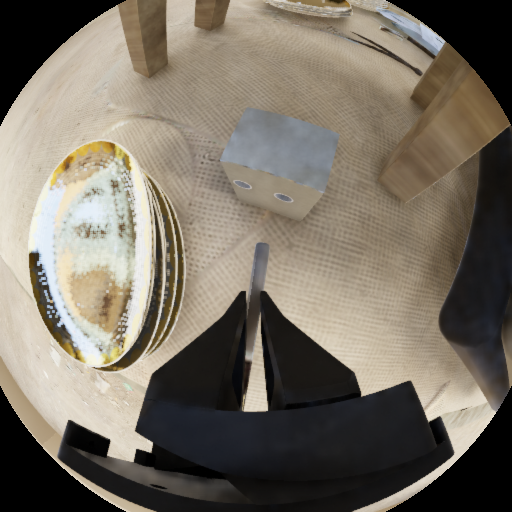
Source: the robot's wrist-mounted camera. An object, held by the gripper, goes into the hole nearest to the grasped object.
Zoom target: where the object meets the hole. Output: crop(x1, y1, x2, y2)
crop(170, 130, 330, 290)
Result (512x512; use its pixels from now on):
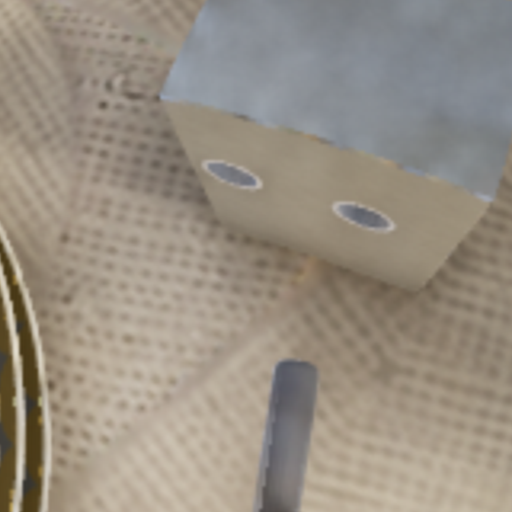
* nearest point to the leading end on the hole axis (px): (309, 369)
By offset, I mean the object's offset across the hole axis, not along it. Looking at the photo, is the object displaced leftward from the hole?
Yes
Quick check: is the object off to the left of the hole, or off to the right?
It's off to the left.
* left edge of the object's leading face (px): (275, 358)
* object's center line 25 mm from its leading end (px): (278, 492)
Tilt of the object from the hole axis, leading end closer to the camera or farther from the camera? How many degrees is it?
farther, 6 degrees
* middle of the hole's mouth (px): (363, 217)
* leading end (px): (298, 362)
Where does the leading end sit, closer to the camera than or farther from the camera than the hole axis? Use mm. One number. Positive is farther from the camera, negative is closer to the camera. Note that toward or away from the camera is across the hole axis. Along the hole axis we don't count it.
-7.4
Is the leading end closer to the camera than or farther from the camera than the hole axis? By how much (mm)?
closer, 7.4 mm
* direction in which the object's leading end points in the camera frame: [0.15, -0.98, 0.11]
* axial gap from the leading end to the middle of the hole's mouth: 34.2 mm
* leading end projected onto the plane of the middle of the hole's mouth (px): (356, 201)
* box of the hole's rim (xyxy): [337, 204, 389, 229]
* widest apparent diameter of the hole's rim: 55 px
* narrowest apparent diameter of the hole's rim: 17 px
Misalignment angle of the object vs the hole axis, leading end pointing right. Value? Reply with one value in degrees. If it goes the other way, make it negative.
-11
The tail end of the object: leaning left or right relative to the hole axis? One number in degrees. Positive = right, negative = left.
+11
